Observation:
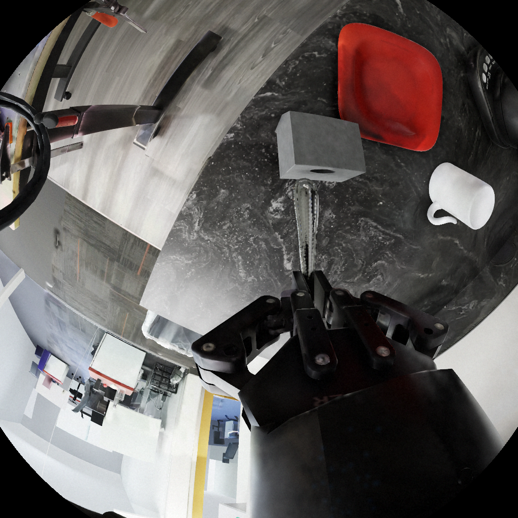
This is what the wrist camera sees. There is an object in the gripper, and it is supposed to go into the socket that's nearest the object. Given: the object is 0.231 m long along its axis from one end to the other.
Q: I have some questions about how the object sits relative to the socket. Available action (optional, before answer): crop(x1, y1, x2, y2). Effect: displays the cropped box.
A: crop(250, 150, 370, 270)
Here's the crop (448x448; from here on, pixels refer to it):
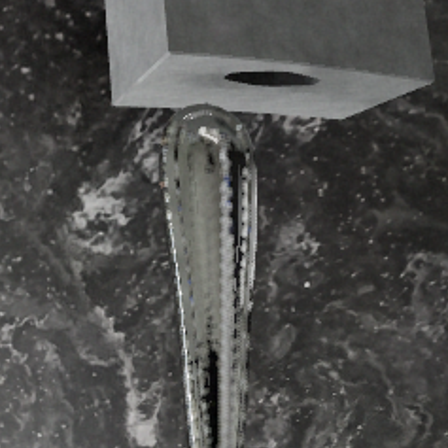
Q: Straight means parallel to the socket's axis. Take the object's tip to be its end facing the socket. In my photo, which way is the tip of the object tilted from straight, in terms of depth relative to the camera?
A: Away from the camera
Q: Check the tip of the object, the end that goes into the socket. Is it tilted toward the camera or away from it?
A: Away from it
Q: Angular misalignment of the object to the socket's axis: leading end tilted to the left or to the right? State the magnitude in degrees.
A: 0°
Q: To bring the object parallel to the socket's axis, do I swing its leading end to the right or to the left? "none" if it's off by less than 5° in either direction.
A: none
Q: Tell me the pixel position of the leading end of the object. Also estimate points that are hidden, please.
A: (204, 105)
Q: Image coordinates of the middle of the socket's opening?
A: (273, 78)
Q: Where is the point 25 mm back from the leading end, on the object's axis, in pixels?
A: (210, 213)
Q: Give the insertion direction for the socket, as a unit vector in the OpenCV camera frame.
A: [-0.05, -0.99, -0.11]
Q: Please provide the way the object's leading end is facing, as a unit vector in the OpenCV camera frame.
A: [-0.01, -1.00, 0.01]
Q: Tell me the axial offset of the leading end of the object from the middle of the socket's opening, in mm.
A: 6
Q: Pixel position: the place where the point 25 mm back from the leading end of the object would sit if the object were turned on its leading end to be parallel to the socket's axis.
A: (212, 215)
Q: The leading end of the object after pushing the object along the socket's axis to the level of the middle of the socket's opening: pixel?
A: (202, 78)
